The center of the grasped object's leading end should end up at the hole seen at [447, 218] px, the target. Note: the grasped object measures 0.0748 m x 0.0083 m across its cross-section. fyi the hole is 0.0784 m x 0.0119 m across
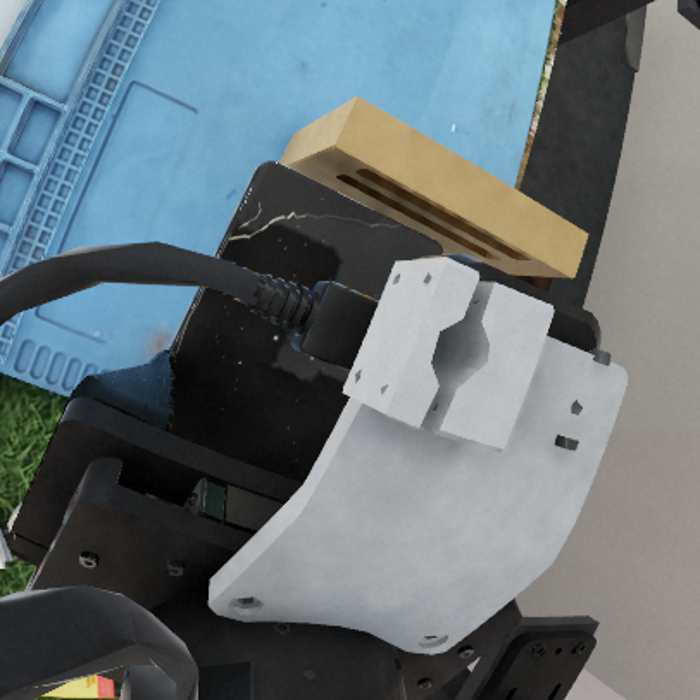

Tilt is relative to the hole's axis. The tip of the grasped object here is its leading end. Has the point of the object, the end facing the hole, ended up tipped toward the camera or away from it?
Toward the camera
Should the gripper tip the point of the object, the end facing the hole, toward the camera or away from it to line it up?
Away from it
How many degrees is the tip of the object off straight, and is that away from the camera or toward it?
4°, toward the camera
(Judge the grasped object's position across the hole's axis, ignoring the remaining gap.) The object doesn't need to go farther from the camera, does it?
Yes, it does.
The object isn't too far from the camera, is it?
No, it isn't.
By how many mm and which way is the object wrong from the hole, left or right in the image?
32.0 mm left
